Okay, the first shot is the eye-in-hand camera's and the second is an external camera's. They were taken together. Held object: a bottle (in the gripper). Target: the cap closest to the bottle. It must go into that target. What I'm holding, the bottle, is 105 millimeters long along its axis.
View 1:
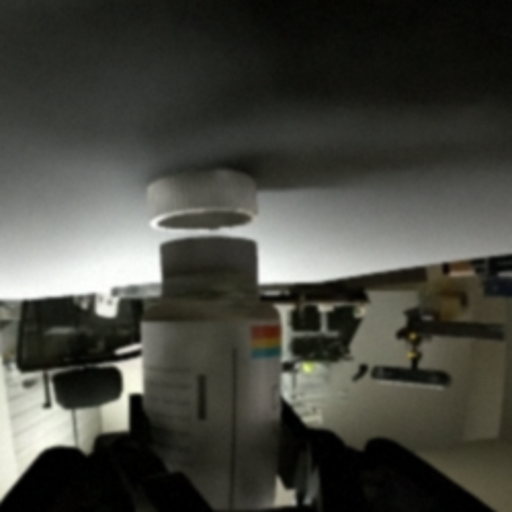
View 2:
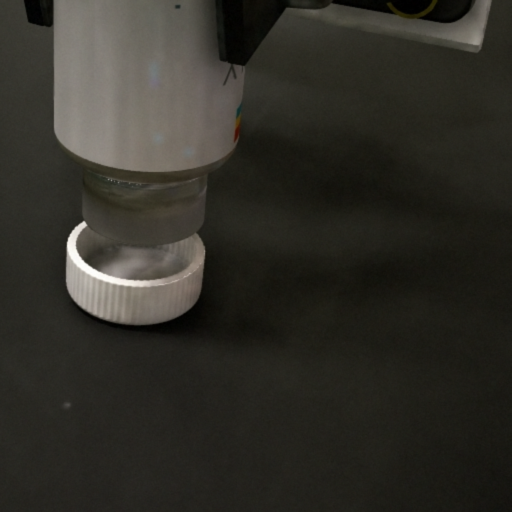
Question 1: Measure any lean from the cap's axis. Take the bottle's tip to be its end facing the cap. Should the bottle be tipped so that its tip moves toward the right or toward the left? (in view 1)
Its tip should move toward the left.
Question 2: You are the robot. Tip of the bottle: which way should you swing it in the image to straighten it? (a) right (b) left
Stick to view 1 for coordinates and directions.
b
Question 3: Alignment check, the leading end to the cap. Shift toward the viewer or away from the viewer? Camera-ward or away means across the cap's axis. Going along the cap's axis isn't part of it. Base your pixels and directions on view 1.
away
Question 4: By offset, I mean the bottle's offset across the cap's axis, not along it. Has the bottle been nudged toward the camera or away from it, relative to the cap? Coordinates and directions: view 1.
Toward it
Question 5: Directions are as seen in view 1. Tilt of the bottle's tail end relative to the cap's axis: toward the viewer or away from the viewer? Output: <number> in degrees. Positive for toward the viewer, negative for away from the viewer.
+1.3
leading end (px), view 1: (208, 245)
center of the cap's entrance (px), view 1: (204, 221)
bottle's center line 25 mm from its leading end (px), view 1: (211, 314)
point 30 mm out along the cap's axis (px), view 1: (210, 302)
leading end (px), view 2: (143, 213)
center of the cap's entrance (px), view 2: (136, 245)
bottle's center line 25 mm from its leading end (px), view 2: (147, 135)
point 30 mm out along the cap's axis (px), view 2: (142, 154)
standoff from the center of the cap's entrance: 9.3 mm
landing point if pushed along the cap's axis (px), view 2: (141, 240)
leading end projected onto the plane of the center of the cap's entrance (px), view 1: (206, 219)
